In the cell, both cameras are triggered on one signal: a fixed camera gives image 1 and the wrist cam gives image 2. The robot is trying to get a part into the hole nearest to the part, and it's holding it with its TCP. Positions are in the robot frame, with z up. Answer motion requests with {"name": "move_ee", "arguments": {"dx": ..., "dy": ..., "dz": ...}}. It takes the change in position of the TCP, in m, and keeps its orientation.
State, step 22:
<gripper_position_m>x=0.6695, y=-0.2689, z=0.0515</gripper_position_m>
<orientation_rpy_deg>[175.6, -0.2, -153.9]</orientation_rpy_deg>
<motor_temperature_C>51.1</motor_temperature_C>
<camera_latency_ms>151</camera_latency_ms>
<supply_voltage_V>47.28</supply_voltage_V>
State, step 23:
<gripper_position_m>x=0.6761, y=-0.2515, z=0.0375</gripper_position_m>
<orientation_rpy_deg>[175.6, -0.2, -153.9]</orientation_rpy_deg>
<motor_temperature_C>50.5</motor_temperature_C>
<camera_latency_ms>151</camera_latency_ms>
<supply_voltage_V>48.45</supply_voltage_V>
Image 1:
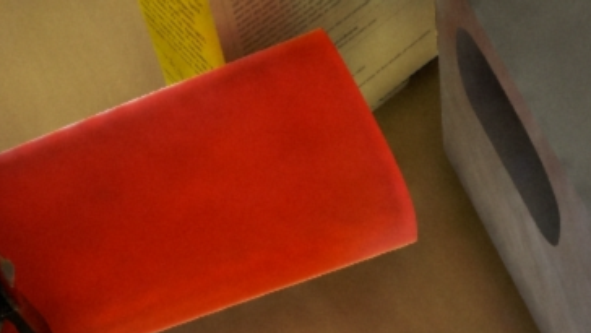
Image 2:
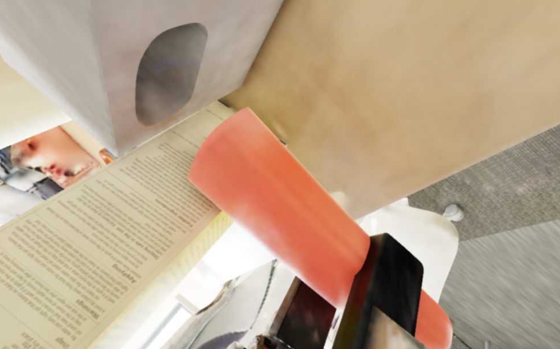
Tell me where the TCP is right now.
x=0.6761, y=-0.2515, z=0.0375
